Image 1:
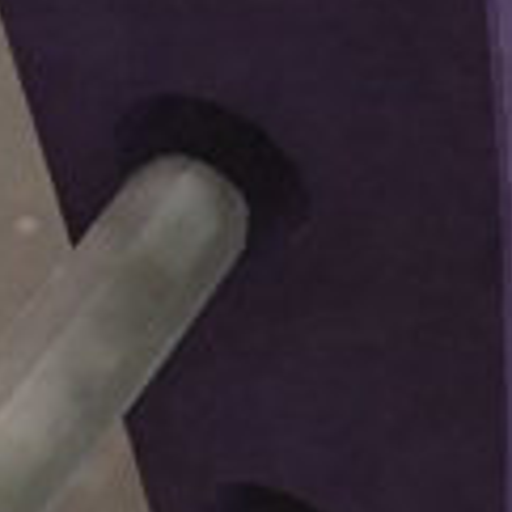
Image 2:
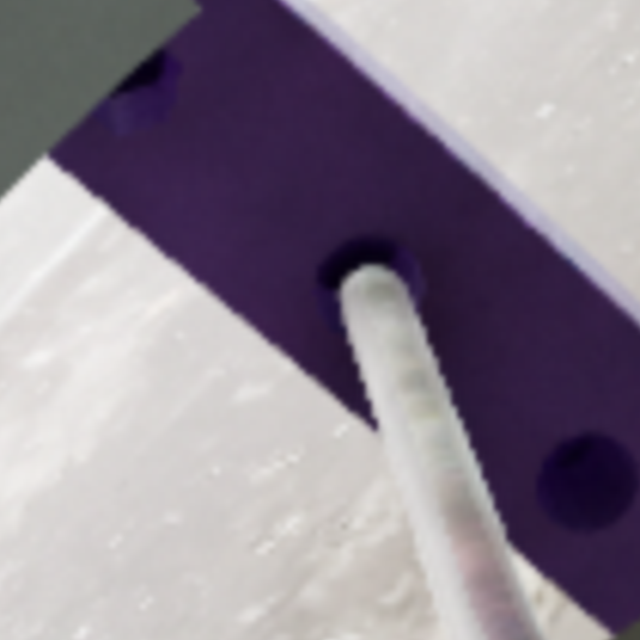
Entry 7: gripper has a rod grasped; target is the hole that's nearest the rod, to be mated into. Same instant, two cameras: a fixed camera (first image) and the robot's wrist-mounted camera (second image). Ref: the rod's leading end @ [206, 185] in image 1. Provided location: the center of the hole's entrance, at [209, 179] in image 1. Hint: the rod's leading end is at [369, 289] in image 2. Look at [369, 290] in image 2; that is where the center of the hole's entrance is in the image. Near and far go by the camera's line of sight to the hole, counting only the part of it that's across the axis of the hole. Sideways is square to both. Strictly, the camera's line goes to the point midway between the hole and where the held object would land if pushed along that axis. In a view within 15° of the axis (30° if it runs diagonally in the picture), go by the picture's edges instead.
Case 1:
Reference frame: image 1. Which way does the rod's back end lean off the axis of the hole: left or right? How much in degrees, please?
0°
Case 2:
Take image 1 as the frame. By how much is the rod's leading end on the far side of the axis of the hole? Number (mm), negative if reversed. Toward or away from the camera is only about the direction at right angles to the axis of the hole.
0
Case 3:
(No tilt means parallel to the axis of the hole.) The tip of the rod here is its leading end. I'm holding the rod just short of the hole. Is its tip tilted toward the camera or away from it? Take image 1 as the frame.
Toward the camera.
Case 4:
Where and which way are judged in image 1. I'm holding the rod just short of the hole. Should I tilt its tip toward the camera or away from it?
Away from the camera.
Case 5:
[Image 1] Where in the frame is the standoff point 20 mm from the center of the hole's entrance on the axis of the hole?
[16, 443]
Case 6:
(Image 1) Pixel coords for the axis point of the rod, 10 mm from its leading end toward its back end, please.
[112, 315]
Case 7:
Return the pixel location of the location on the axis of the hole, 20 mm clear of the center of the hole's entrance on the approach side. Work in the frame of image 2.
[395, 347]
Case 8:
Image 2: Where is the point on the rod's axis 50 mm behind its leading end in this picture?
[449, 486]
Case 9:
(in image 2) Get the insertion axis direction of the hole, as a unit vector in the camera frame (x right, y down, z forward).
[-0.08, -0.44, 0.90]
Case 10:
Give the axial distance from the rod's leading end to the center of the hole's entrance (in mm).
1 mm
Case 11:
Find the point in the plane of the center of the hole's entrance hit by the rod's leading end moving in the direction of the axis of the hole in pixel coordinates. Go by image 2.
[368, 288]
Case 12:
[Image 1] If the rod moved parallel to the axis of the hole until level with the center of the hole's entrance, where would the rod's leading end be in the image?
[211, 177]
